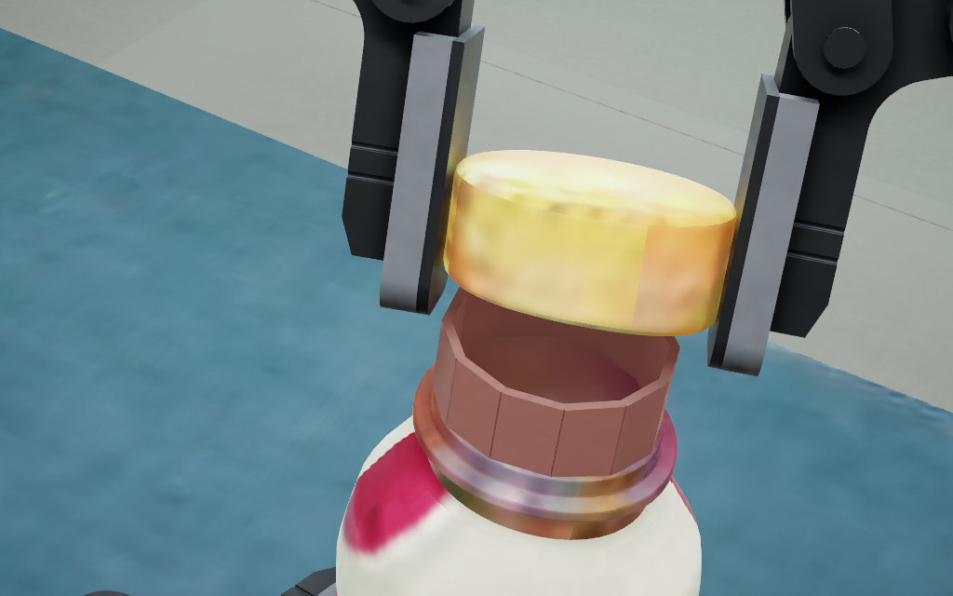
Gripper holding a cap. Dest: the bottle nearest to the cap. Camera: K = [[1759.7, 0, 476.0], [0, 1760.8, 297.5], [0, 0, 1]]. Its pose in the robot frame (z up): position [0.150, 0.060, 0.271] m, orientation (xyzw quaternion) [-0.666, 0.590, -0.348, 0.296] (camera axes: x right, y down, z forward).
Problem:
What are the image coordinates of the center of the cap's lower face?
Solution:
(581, 295)
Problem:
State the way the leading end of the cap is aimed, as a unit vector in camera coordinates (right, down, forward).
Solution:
[-0.14, 0.94, 0.30]
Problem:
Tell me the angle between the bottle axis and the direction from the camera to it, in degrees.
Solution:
54
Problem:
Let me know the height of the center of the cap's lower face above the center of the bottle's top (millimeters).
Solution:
5.6
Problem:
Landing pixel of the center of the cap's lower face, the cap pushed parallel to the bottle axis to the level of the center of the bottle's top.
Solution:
(575, 327)
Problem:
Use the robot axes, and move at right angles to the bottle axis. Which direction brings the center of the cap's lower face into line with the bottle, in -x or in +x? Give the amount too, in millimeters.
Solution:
1.8 mm -x
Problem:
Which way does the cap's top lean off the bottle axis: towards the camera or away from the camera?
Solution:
Away
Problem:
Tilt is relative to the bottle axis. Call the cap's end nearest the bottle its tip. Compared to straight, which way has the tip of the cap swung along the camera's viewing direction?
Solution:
Toward the camera
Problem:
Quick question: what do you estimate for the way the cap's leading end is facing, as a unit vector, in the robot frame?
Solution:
[-0.32, 0.02, -0.95]
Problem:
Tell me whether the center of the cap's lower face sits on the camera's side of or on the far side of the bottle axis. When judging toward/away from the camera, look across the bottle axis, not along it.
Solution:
Far side
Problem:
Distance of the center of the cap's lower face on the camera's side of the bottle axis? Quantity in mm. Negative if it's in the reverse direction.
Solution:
-2.0
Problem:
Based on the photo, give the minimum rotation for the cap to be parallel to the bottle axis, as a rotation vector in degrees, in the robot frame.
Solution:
[-1, -18, 0]
